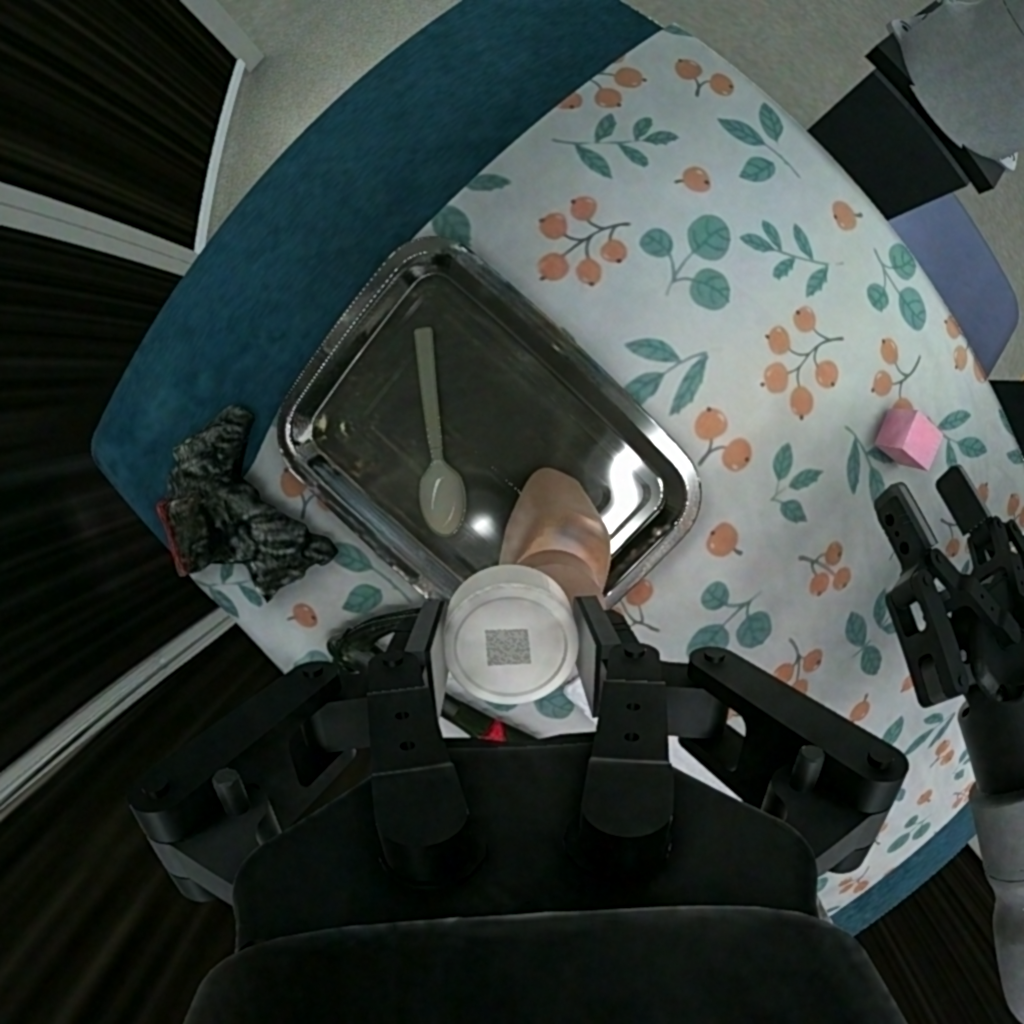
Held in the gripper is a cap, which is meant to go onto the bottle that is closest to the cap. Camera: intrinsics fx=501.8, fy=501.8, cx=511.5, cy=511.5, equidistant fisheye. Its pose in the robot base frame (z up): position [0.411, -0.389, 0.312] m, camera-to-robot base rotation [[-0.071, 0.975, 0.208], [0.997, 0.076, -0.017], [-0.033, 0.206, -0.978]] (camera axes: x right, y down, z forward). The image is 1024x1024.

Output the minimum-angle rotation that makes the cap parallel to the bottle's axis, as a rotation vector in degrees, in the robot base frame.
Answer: [4, 0, 0]

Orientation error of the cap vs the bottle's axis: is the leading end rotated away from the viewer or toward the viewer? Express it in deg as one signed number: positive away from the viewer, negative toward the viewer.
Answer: 0

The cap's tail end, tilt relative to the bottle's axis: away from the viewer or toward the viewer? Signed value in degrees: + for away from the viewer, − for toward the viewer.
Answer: 0

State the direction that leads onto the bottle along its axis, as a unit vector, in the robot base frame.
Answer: [0.00, 0.00, -1.00]

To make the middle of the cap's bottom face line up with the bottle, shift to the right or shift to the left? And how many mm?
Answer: Right, 15.3 mm

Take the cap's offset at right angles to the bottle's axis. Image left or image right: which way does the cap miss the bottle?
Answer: Image left

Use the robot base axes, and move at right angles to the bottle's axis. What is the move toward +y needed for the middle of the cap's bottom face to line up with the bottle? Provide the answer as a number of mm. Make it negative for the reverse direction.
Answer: 15.4

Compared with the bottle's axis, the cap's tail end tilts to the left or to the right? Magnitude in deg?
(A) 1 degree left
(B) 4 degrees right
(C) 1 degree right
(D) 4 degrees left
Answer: B

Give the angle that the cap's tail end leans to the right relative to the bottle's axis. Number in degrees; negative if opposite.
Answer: 4

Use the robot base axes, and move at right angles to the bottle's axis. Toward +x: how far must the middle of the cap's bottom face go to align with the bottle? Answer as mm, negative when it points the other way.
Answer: 0.7

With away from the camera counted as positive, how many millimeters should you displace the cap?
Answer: 2.2 mm

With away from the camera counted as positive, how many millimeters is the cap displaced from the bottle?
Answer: -2.2 mm
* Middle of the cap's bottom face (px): (509, 624)
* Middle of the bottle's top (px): (554, 613)
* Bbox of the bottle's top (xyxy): [502, 564, 605, 659]
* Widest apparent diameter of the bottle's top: 104 px
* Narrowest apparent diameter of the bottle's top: 94 px
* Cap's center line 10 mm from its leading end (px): (510, 637)
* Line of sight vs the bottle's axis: 24 degrees
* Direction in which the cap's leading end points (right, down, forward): [-0.03, -0.21, 0.98]
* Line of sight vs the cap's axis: 25 degrees
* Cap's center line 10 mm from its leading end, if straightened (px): (508, 637)
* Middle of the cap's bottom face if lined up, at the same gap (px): (556, 629)
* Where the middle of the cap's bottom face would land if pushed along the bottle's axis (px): (510, 608)
